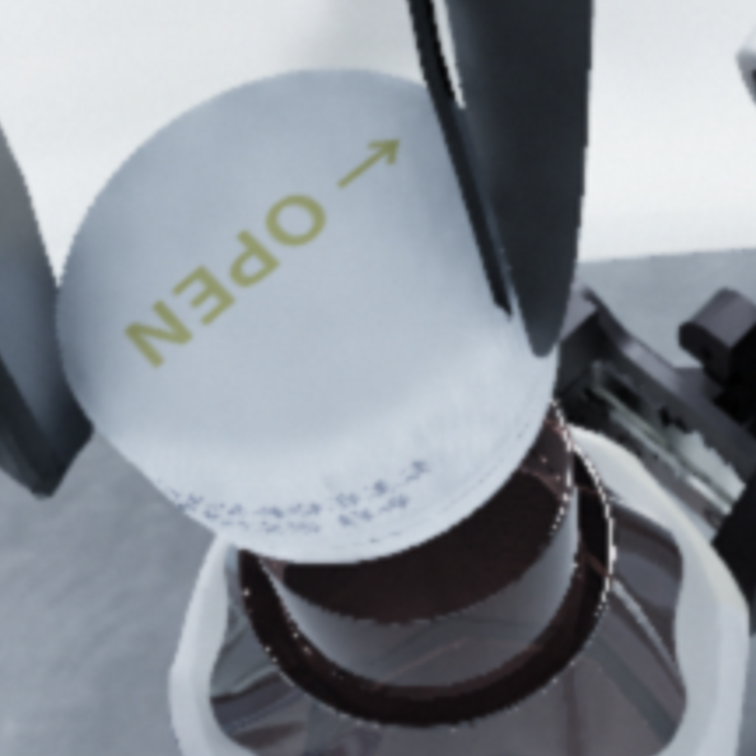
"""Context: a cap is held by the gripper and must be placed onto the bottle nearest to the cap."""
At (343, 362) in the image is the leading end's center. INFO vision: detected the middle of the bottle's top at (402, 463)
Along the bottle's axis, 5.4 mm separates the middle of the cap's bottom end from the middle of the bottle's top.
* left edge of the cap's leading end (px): (150, 438)
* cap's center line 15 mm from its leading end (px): (273, 247)
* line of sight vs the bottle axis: 31°
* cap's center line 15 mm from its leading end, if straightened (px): (296, 224)
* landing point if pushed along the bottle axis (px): (357, 403)
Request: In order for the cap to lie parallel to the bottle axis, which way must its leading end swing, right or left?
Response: left
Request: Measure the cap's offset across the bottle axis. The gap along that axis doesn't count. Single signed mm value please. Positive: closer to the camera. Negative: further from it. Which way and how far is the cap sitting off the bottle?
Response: -6.1
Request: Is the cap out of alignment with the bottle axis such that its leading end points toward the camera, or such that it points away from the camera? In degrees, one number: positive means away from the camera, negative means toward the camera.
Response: +4
